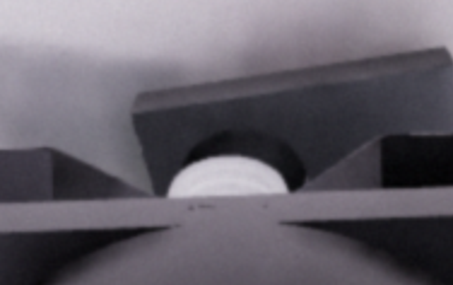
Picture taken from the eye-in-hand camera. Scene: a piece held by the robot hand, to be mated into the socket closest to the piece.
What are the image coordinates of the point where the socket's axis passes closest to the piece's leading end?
(242, 195)
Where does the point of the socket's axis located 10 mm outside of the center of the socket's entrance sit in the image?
(241, 208)
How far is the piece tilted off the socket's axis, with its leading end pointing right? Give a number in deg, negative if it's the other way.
-6
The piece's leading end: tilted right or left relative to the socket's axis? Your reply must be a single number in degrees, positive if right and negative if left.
-6
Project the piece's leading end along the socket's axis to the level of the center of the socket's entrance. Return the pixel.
(229, 185)
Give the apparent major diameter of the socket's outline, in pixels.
128 px
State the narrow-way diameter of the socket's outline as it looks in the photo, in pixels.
107 px
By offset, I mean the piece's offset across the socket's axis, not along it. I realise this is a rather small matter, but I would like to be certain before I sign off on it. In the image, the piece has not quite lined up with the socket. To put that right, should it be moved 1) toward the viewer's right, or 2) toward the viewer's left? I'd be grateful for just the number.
1
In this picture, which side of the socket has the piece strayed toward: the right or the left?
It has strayed toward the left.
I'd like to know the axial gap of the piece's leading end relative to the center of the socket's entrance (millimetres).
4.7 mm
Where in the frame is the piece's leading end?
(228, 195)
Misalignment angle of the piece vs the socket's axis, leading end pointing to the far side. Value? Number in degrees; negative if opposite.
-14
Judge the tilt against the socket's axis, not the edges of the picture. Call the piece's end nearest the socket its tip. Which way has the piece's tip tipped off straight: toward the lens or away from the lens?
Toward the lens, by 14°.
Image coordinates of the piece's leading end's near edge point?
(234, 154)
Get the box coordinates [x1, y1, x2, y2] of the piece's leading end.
[168, 154, 287, 232]
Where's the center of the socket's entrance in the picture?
(243, 185)
